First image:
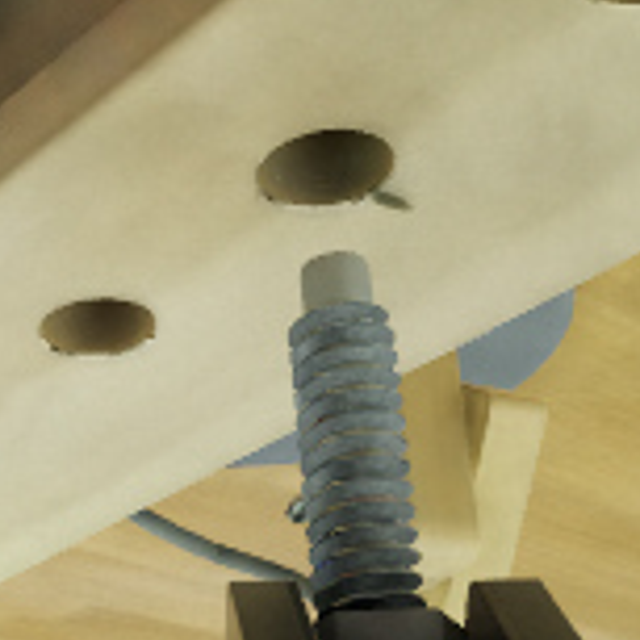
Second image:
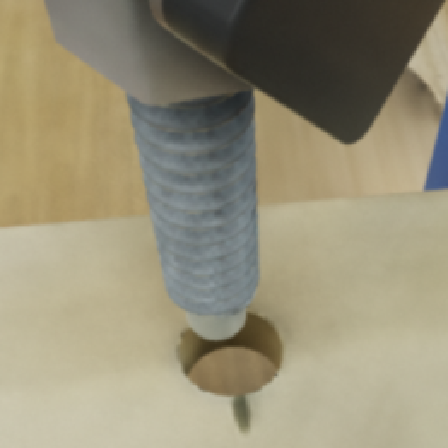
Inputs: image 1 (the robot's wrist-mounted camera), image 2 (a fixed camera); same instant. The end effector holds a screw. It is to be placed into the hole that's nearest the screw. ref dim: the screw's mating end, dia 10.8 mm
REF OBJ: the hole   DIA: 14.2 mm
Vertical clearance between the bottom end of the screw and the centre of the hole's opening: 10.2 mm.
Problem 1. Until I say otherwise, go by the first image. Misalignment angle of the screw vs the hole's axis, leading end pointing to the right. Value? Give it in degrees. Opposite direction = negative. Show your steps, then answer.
Leading end at [333, 266]
30 mm back along its center line: [361, 532]
If it were straight, that would be at [361, 531]
The difference has a component of 0.1 px to the left
At about 10.19 px/mm, that's 0.1 / 10.19 = 0.0 mm
Its tail end leans asin(0.0 / 30) = 0° that way
Final answer: 0
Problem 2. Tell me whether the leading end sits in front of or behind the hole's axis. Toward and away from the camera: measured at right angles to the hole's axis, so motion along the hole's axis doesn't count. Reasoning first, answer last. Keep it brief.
The first image: leading end at [333, 266], hole at [326, 171]
The second image: leading end at [217, 318], hole at [231, 350]
Let g be the gap along the axis, d the offset away from the first image's camera, and s the offset to the right in the first image
s ≈ -0.2 mm
In the first image it looks 9.8 mm out along the axis: 0.84 g + 0.54 d = 9.8
In the second image it looks 4.2 mm out along the axis: 0.54 g - 0.67 d - 0.5 s = 4.2
Solving: g = 10.3 mm, d = 2.2 mm
Final answer: Behind
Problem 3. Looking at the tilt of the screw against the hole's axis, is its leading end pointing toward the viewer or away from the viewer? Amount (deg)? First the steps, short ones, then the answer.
If it were straight, the screw would be seen about 60° from end-on
It's seen about 61° from end-on
Its tail end leans 61 - 60 = 1° away from the viewer, so its leading end points toward the viewer
Final answer: 1° toward
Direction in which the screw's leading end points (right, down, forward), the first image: [-0.04, -0.95, 0.31]
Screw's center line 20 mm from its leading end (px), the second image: [204, 208]
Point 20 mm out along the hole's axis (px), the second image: [224, 257]
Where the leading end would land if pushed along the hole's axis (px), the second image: [221, 360]
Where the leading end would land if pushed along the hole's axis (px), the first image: [325, 183]
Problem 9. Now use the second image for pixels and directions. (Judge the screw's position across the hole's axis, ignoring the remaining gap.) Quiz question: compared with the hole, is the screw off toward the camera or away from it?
Toward it
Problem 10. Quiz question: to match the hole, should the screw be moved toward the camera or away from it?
Away from it
